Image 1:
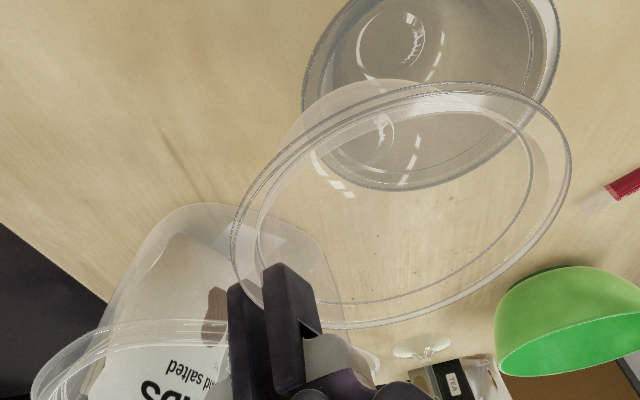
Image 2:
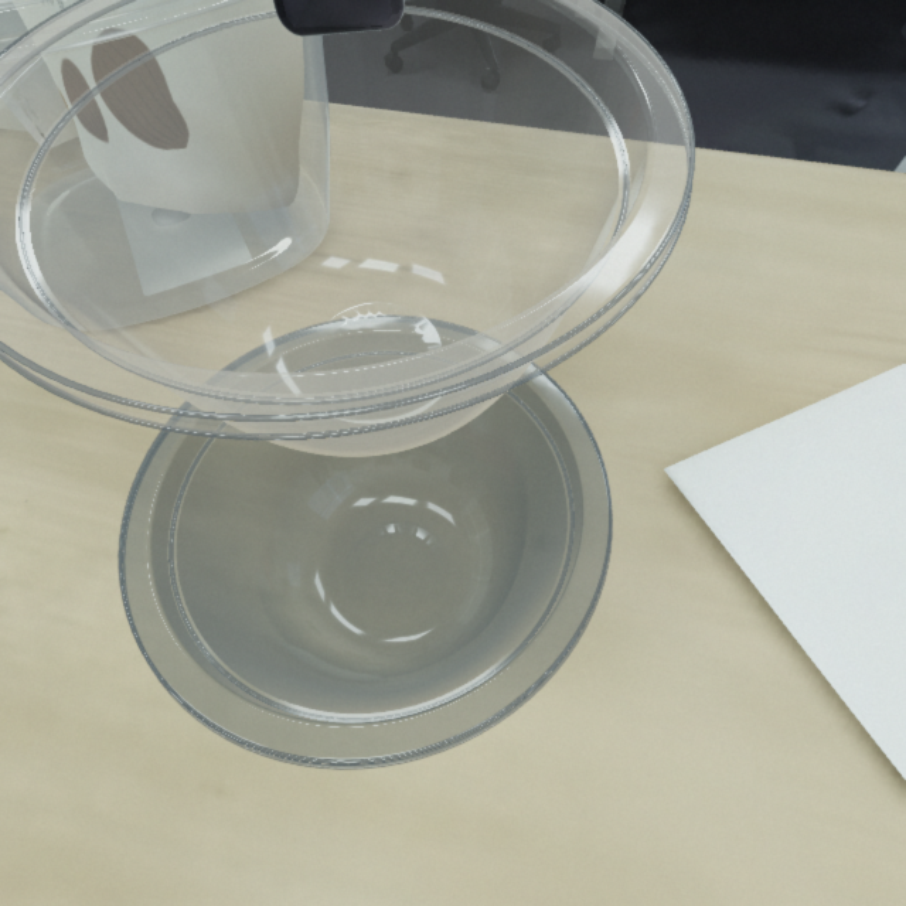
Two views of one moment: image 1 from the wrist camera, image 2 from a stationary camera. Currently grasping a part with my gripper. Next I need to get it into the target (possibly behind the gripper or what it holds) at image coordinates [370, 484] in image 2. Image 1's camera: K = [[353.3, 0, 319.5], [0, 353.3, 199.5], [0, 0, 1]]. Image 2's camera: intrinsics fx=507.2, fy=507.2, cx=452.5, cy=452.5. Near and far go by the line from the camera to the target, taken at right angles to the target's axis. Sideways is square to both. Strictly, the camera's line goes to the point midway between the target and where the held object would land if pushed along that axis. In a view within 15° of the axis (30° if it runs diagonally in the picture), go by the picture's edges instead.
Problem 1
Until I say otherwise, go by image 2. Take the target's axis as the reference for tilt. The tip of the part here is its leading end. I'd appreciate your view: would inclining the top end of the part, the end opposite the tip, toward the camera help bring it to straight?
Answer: No

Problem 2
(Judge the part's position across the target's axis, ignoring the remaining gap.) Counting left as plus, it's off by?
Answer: -8 mm

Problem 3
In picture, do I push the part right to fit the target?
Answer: No

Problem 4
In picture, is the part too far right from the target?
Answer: Yes

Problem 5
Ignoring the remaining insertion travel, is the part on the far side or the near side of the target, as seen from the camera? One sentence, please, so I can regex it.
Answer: It is on the far side.

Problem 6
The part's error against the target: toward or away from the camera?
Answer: Away
